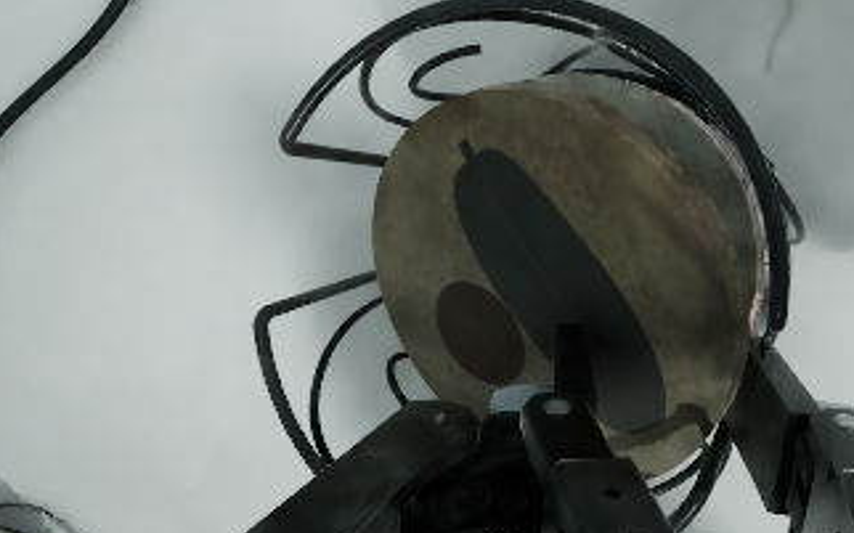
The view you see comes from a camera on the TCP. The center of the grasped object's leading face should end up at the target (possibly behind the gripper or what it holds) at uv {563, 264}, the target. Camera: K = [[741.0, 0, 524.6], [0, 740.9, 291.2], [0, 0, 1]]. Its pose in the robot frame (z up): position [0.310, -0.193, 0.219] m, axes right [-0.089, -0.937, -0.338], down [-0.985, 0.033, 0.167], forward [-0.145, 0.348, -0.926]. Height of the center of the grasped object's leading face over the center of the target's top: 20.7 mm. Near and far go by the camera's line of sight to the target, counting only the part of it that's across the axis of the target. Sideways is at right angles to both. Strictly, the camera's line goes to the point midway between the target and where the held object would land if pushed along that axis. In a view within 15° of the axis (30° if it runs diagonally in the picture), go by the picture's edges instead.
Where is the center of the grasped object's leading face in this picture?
(548, 290)
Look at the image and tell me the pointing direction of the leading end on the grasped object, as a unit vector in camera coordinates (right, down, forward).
[0.56, -0.40, 0.72]
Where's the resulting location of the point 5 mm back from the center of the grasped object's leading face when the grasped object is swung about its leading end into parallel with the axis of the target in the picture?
(541, 293)
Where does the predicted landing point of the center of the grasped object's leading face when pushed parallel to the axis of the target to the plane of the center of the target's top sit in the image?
(572, 277)
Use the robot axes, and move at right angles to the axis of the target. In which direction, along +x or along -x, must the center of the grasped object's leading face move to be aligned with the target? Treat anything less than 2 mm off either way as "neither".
+x
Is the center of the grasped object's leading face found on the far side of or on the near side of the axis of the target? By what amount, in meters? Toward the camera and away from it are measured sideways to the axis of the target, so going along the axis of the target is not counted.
0.001 m to the near side
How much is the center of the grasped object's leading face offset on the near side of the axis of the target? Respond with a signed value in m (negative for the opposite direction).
0.001
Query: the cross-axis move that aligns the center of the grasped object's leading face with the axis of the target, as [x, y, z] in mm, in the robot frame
[3.7, 2.1, 0.0]
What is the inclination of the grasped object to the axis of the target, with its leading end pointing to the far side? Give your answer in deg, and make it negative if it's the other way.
-21
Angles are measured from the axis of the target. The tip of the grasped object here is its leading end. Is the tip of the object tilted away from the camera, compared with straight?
No
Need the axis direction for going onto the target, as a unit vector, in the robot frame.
[0.00, 0.00, -1.00]
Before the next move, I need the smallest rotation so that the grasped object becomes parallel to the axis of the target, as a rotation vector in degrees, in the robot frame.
[17, 14, 0]
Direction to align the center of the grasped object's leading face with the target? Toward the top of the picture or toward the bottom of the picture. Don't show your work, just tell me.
Up
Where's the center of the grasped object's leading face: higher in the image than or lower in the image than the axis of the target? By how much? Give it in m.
0.004 m lower
